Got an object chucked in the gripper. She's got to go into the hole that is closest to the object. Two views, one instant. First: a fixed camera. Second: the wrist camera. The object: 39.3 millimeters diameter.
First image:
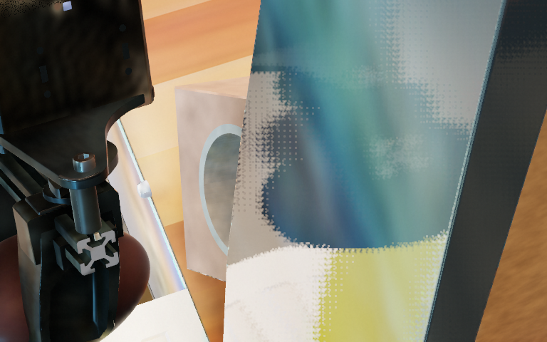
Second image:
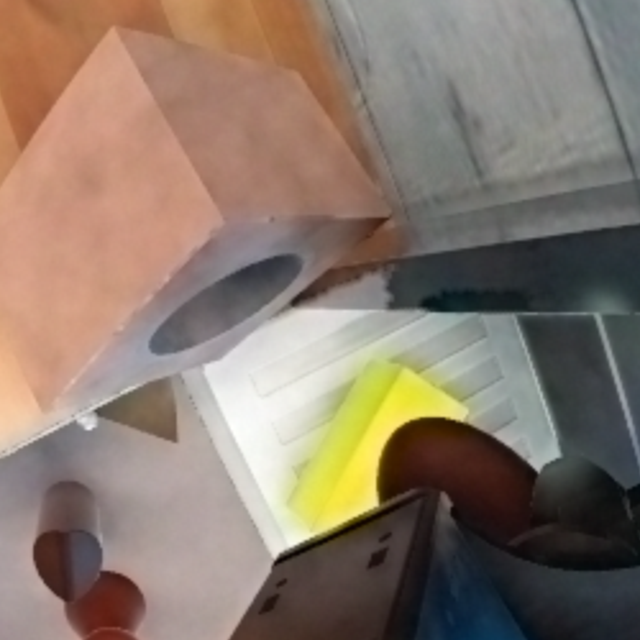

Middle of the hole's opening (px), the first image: (236, 194)
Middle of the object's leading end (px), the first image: (145, 255)
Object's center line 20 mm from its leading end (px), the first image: (86, 279)
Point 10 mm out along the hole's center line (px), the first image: (209, 199)
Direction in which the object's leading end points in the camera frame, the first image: [0.82, -0.32, 0.47]
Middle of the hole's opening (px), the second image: (227, 306)
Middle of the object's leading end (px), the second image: (400, 426)
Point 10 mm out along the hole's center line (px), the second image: (249, 343)
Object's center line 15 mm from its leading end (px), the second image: (439, 479)
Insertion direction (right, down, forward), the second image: [-0.54, -0.84, 0.07]
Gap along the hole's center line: 43.5 mm
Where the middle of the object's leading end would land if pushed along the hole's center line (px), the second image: (297, 262)
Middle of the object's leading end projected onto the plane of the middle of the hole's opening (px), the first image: (264, 231)
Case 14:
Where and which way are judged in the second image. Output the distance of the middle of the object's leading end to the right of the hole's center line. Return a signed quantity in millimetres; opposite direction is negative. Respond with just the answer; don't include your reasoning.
18.7
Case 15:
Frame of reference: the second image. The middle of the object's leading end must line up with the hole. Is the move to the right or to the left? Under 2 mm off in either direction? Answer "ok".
Left
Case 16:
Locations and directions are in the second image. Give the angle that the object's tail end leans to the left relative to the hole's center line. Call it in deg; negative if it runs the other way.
-4
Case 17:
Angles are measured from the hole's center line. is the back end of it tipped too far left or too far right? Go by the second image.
right
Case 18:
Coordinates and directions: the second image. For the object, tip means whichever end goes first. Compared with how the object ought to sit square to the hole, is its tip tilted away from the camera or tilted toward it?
Toward it
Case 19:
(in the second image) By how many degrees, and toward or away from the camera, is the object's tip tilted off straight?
10 degrees, toward the camera.
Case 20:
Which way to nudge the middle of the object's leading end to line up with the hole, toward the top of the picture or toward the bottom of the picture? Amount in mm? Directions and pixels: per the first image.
13.2 mm up
